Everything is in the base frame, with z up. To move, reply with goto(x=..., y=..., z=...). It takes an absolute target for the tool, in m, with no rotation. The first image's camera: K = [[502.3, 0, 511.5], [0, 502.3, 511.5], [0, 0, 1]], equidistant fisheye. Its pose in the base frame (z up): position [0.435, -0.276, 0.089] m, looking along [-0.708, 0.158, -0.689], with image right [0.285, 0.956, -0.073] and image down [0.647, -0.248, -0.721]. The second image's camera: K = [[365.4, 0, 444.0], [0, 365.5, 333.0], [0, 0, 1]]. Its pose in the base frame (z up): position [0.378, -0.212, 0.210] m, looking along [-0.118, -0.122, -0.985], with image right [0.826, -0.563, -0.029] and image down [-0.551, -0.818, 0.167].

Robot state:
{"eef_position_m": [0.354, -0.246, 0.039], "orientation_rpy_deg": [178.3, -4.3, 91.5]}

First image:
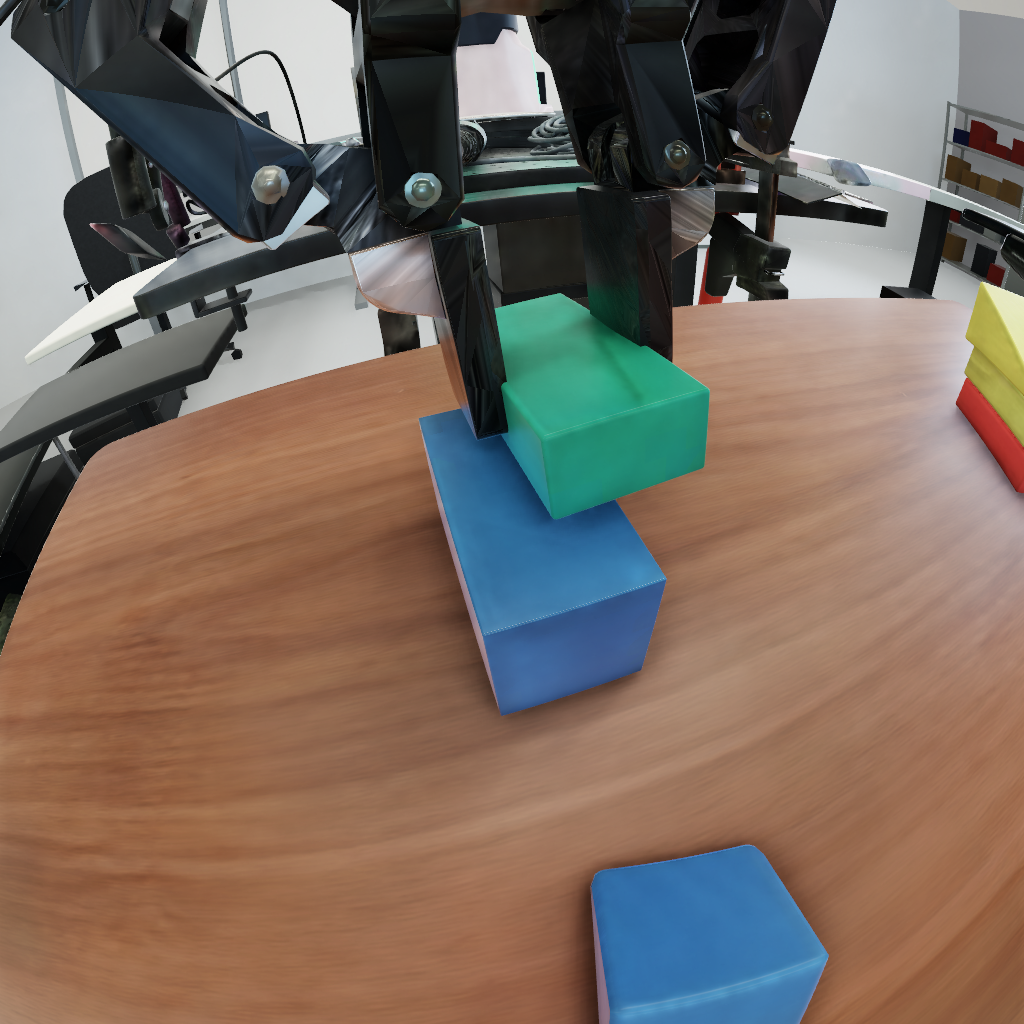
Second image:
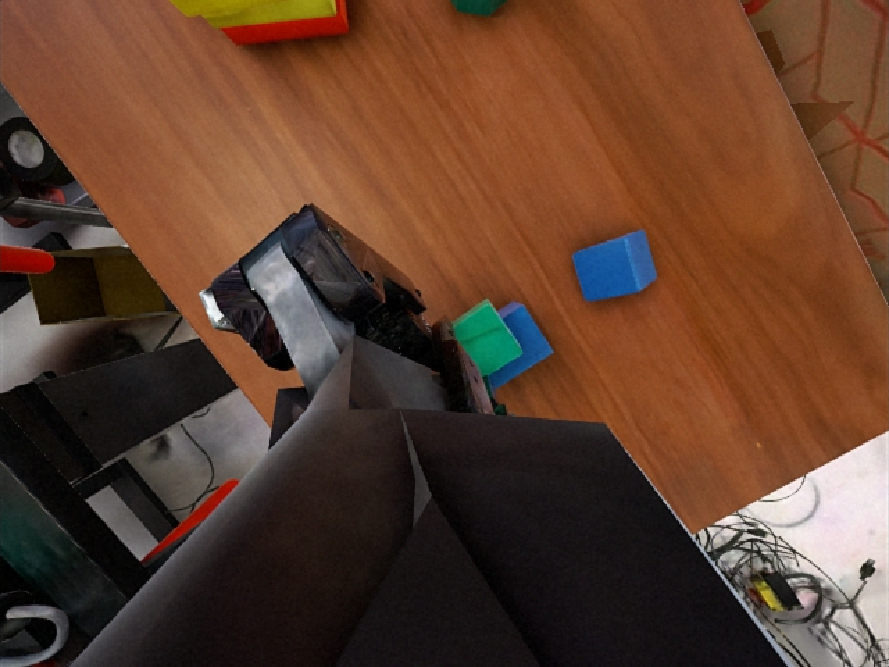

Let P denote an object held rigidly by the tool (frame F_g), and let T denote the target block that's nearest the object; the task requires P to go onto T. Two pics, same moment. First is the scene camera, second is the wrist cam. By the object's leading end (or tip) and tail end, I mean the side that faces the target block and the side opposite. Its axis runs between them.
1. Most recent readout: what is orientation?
[178.3, -4.3, 91.5]
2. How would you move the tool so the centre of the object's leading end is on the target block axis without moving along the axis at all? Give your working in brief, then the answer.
Now at [0.354, -0.246, 0.039]
Move by [0.013, -0.014, 0.000]
x: 0.354 + 0.013 = 0.367
y: -0.246 - 0.014 = -0.260
z: 0.039 + 0.000 = 0.039
Final answer: goto(x=0.367, y=-0.260, z=0.039)
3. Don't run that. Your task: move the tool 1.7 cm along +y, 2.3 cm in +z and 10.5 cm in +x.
goto(x=0.459, y=-0.229, z=0.062)
